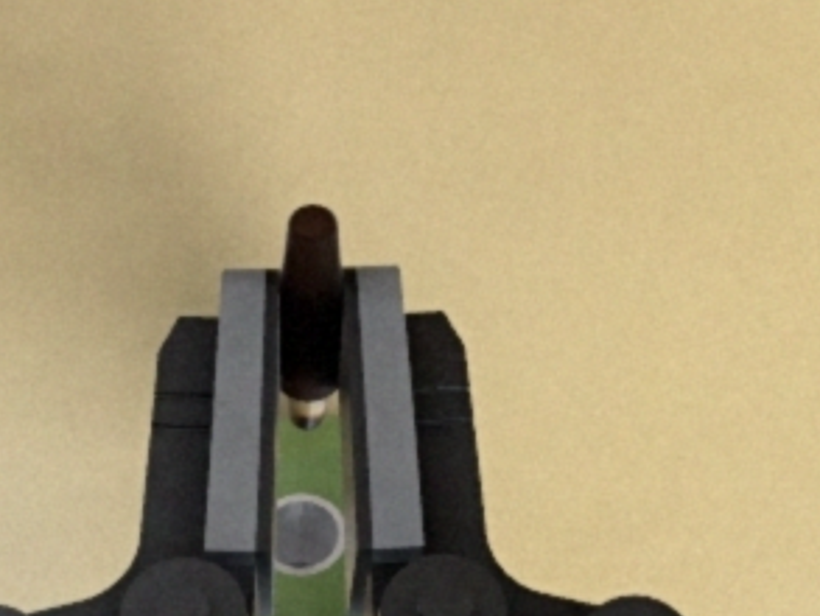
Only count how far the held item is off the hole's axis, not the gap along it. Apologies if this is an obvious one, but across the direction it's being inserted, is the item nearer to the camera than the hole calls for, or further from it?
further
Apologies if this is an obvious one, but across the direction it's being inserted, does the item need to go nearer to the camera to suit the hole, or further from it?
nearer
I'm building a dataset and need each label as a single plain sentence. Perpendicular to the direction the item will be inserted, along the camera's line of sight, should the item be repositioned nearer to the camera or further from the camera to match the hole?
It should be repositioned nearer to the camera.
